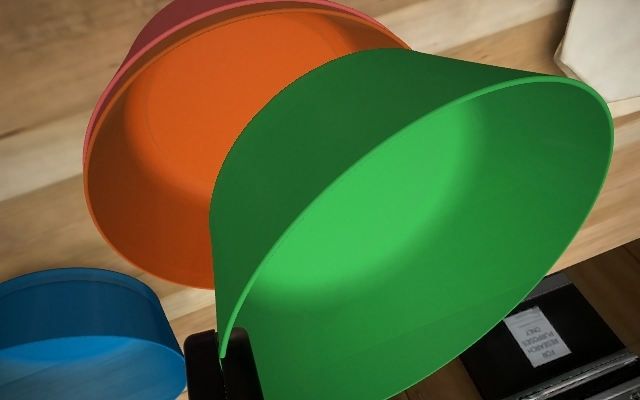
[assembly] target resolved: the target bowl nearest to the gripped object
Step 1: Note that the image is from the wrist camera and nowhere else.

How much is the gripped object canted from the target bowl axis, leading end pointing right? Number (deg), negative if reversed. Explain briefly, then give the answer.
Leading end at (347, 186)
30 mm back along its center line: (398, 245)
If it were straight, that would be at (384, 254)
The difference has a component of 17.2 px right
At about 3.38 px/mm, that's 17.2 / 3.38 = 5.1 mm
Its rear end leans asin(5.1 / 30) = 10° that way, so its leading end points left
Final answer: -10
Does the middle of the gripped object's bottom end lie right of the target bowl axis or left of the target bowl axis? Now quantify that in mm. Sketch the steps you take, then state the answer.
Leading end at (347, 186), target bowl at (281, 184)
Gap along the axis ≈ 8.5 mm
Pushed straight in, it lands at (338, 170)
Its miss has a component of 57.3 px right
Scale that way ≈ 2.87 px/mm
Offset = 57.3 / 2.87 = 20.0 mm
Final answer: Right, 20.0 mm
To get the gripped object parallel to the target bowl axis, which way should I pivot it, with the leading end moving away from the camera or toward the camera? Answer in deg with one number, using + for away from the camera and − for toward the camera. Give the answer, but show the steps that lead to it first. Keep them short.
Leading end at (347, 186)
30 mm back along its center line: (398, 245)
If it were straight, that would be at (384, 254)
The difference has a component of 1.2 px toward the camera
At about 1.75 px/mm, that's 1.2 / 1.75 = 0.7 mm
Its rear end leans asin(0.7 / 30) = 1° that way, so its leading end points away from the camera
Final answer: -1
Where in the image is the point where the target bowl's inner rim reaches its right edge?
(437, 111)
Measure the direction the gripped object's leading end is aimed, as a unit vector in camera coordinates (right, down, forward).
[-0.47, -0.60, 0.65]
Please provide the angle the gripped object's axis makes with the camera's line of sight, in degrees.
50°
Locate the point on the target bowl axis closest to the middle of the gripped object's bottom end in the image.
(288, 201)
